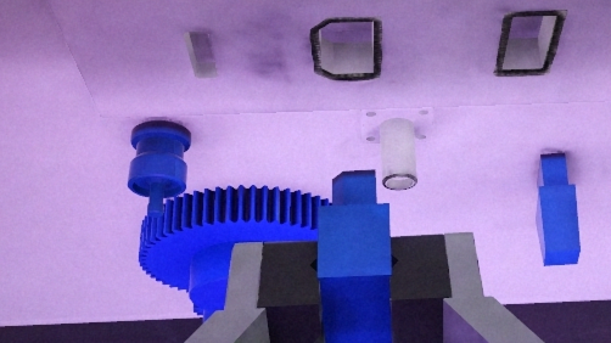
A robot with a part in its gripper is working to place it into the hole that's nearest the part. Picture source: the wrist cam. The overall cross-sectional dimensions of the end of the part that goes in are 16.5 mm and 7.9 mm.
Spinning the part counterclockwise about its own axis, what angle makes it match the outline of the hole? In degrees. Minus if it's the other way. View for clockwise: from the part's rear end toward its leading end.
-1
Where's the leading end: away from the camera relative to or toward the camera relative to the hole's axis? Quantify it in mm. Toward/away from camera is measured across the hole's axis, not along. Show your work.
Leading end at (355, 201), hole at (346, 50)
Gap along the axis ≈ 33.0 mm
Pushed straight in, it lands at (350, 51)
Its miss has a component of 0.5 px away from the camera
Scale that way ≈ 2.71 px/mm
Offset = 0.5 / 2.71 = 0.2 mm
=> away, 0.2 mm
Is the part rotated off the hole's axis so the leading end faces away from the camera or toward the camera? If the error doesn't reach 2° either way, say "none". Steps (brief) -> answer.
If it were straight, the part would be seen about 65° from end-on
It's seen about 47° from end-on
Its rear end leans 65 - 47 = 18° toward the camera, so its leading end points away from the camera
=> away
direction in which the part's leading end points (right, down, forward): [-0.05, -0.65, 0.76]
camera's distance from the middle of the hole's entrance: 20.6 cm
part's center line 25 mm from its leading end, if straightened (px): (359, 334)
